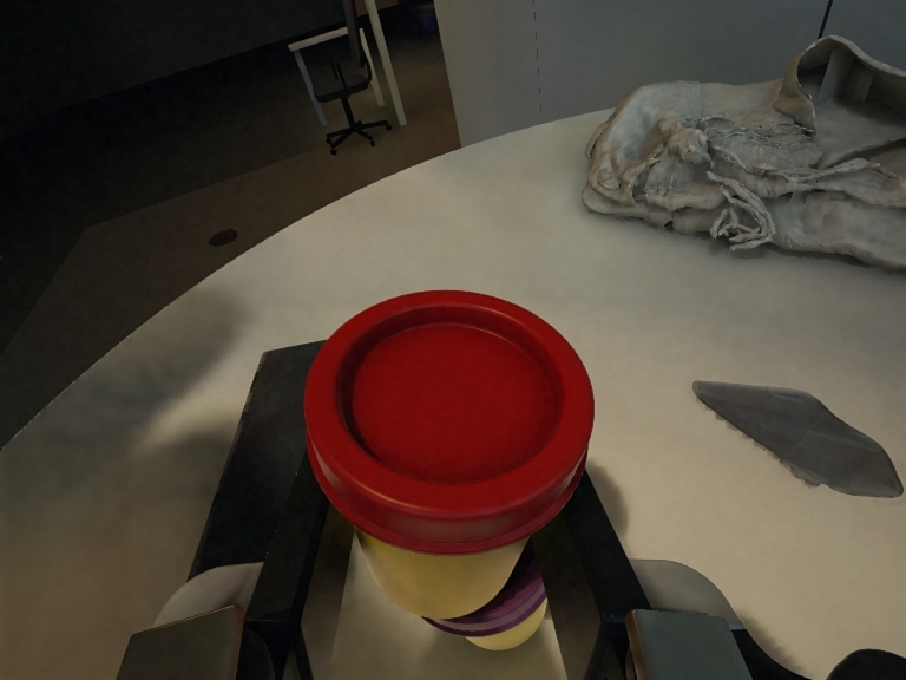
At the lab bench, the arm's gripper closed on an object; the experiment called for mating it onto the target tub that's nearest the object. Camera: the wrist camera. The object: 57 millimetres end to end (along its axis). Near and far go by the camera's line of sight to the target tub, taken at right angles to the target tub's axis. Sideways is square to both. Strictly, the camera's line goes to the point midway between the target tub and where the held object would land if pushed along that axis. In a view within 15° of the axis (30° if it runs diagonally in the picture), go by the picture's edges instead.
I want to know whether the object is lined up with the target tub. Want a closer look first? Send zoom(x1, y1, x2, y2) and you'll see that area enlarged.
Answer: zoom(160, 160, 680, 680)
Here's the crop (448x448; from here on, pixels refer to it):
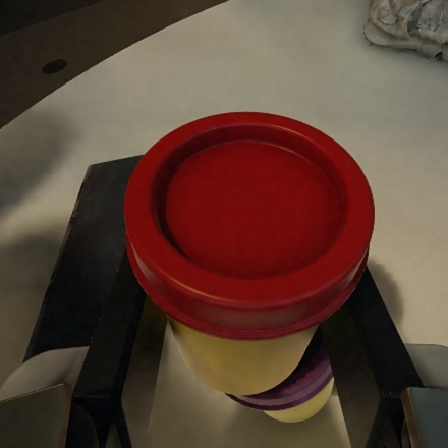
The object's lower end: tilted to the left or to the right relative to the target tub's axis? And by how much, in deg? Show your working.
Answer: Lower end at (242, 321)
50 mm back along its center line: (249, 210)
If it were straight, that would be at (184, 209)
The difference has a component of 58.5 px to the right
At about 5.48 px/mm, that's 58.5 / 5.48 = 10.7 mm
Its upper end leans asin(10.7 / 50) = 12° that way, so its lower end points to the left
Final answer: Left, 12 degrees
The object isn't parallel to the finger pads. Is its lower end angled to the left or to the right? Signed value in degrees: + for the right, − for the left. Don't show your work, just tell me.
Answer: -1
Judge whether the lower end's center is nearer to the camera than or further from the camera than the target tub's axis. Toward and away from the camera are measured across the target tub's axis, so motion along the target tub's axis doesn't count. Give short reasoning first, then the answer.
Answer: Lower end at (242, 321), target tub at (266, 313)
Gap along the axis ≈ 16.0 mm
Pushed straight on, it lands at (253, 342)
Its miss has a component of 19.6 px nearer to the camera
Scale that way ≈ 3.18 px/mm
Offset = 19.6 / 3.18 = 6.2 mm
Final answer: Nearer
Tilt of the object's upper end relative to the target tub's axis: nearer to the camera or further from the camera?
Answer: Nearer
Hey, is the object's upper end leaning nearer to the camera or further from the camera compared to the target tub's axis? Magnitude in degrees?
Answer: Nearer, 7 degrees
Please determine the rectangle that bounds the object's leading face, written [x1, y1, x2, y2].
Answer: [176, 261, 307, 396]
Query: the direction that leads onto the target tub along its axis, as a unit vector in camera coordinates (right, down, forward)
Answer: [0.20, 0.71, 0.68]
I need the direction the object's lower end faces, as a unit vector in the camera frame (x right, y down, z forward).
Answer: [-0.04, 0.71, 0.70]
